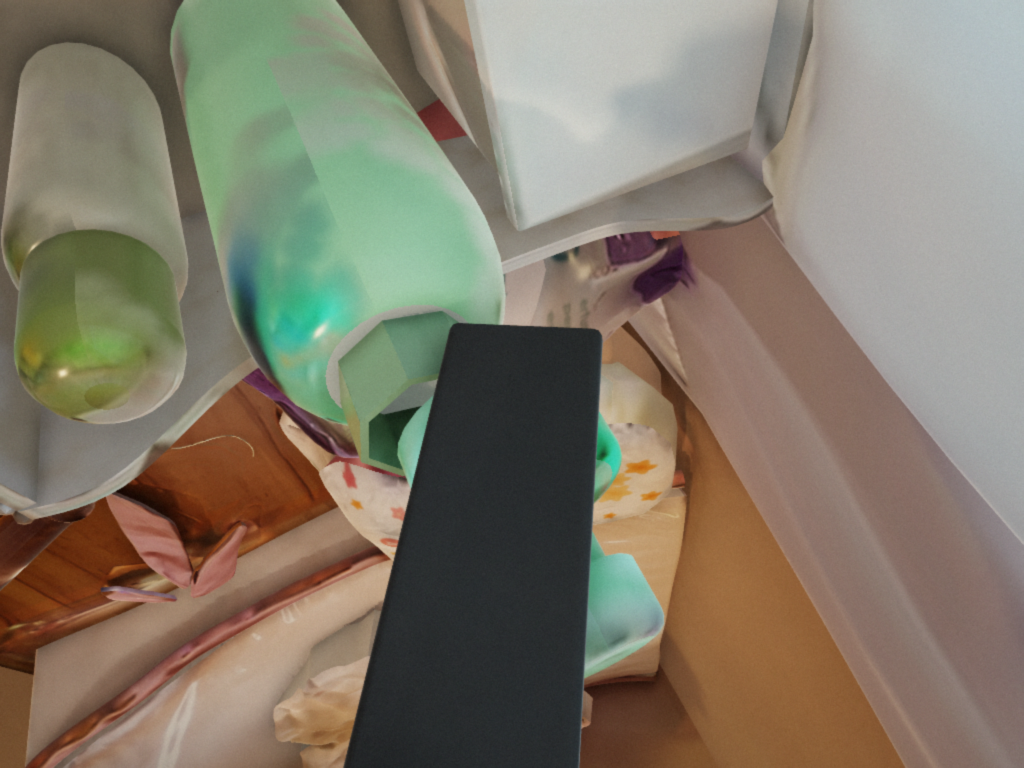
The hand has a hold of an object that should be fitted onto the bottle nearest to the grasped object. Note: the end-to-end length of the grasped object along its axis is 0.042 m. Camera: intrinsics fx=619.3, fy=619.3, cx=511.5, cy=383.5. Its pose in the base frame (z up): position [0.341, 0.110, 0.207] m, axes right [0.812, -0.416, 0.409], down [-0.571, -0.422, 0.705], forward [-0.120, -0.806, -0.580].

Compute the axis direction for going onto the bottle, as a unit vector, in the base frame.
[0.00, 0.00, -1.00]

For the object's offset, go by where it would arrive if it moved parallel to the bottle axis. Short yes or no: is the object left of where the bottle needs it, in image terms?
No

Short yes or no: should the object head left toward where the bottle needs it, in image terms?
Yes

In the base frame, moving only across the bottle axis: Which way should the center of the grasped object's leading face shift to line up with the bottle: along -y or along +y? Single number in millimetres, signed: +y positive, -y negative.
+3

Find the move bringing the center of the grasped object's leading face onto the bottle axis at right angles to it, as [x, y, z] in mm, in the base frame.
[-8.3, 3.0, 0.0]

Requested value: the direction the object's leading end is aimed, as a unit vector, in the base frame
[0.03, 0.08, -1.00]

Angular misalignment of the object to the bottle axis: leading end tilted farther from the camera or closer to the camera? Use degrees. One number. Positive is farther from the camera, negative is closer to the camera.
-5

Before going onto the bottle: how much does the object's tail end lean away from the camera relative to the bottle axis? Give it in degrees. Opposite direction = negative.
+5

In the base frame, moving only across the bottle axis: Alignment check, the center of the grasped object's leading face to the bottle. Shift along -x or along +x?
-x
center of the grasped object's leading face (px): (490, 420)
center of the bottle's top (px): (435, 425)
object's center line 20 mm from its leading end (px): (540, 521)
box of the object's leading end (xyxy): [396, 355, 576, 476]
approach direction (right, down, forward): [-0.41, -0.70, 0.58]
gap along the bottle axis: 4 mm
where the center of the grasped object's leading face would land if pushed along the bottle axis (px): (481, 404)
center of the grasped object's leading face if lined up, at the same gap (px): (443, 441)
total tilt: 5°
